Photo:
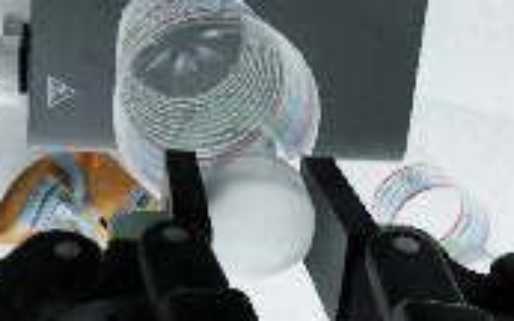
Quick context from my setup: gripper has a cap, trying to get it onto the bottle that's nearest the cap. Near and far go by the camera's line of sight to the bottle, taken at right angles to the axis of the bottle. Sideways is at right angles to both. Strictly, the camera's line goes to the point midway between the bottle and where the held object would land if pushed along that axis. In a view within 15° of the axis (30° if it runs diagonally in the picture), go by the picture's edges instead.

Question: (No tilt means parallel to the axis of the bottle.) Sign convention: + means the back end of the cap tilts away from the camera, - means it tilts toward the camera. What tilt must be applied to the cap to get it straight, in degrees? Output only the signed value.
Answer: -9
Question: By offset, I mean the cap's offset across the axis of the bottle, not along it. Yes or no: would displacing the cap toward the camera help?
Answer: Yes
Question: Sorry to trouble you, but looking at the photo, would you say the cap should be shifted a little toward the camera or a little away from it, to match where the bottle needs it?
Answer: toward
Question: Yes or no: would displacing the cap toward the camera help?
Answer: Yes
